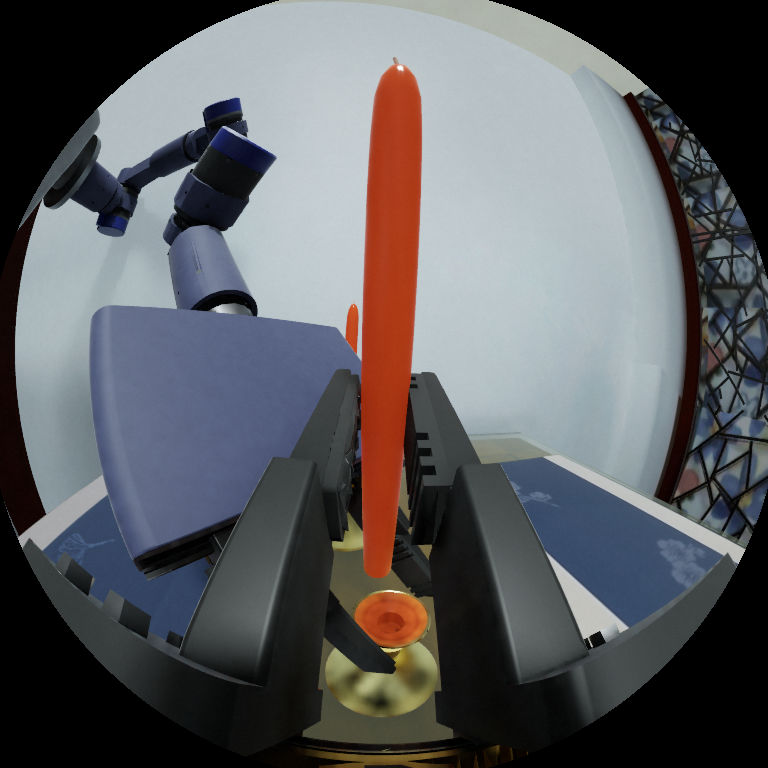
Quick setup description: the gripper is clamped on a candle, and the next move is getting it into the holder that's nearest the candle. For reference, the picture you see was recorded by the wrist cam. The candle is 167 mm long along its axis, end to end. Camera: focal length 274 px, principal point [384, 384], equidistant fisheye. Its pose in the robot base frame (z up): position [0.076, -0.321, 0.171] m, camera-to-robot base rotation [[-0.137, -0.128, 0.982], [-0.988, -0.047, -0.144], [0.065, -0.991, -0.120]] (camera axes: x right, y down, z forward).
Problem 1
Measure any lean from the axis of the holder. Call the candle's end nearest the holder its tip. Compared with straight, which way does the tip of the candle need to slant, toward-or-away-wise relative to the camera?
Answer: Toward the camera
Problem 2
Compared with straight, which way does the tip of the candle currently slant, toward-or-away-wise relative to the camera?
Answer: Away from the camera
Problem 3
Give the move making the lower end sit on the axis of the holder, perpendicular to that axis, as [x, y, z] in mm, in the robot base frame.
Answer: [-13.6, -5.6, 0.0]
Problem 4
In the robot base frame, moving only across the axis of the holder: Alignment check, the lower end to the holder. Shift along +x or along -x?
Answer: -x
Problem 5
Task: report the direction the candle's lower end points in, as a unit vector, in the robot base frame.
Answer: [0.30, -0.07, -0.95]
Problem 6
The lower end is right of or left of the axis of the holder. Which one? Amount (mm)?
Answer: left, 8 mm
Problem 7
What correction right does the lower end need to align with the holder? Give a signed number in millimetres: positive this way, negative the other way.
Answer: 8
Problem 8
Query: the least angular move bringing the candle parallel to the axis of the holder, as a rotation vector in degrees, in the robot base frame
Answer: [4, 18, 0]
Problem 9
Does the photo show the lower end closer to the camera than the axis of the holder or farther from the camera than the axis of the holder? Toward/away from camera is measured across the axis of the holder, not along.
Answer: farther
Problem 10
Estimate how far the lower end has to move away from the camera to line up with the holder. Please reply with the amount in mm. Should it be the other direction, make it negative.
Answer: -12
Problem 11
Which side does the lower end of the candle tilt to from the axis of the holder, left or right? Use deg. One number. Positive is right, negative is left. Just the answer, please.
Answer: 0
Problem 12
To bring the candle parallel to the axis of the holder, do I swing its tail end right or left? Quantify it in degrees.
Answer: 0 degrees
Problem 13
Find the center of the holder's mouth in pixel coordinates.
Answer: [391, 616]
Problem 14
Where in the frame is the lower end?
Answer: [377, 567]
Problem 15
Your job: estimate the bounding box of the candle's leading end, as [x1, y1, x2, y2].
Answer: [363, 556, 390, 579]
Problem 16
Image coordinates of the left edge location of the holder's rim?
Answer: [356, 612]
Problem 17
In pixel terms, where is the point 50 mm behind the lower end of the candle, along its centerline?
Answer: [380, 494]
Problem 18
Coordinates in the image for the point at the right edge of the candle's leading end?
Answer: [390, 568]
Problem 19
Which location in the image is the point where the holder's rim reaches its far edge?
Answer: [393, 592]
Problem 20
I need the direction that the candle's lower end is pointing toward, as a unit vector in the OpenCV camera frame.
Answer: [-0.04, 0.91, 0.42]
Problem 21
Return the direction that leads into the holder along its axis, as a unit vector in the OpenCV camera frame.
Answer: [-0.07, 0.99, 0.12]
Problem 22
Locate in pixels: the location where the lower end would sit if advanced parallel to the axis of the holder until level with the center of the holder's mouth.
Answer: [375, 595]
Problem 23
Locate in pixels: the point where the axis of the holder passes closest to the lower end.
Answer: [395, 589]
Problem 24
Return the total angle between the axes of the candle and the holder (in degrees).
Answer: 18 degrees
